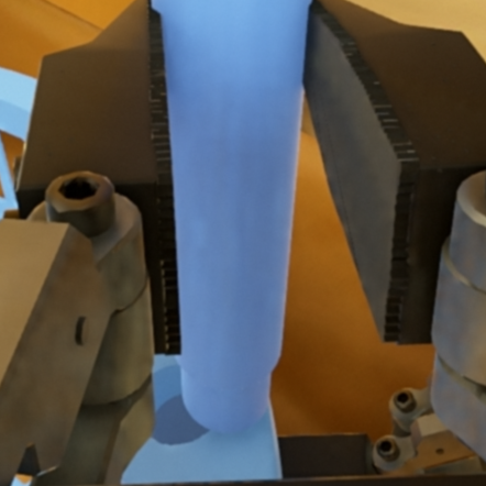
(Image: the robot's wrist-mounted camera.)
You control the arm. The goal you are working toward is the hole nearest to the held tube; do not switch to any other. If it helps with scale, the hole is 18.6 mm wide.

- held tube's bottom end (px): [225, 394]
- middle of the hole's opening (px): [177, 403]
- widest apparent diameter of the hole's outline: 88 px
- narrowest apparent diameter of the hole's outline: 78 px
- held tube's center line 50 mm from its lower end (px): [227, 243]
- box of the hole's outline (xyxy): [135, 364, 220, 444]
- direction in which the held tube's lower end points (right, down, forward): [0.08, 0.75, 0.66]
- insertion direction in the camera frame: [0.26, 0.73, 0.63]
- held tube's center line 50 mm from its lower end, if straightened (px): [173, 245]
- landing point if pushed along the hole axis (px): [227, 402]
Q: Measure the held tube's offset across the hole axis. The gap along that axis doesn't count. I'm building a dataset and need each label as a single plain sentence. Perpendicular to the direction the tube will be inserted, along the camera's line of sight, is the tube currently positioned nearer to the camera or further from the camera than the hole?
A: It is positioned nearer to the camera.
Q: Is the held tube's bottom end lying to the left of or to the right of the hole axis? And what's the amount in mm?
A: right, 10.1 mm
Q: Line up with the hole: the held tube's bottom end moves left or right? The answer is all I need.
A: left
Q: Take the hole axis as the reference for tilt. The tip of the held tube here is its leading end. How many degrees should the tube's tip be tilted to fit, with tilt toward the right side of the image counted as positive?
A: 10°
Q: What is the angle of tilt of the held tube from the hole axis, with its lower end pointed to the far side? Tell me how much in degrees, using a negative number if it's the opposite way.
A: 4
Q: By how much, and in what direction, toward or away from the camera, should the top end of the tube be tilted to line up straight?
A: 4° away from the camera
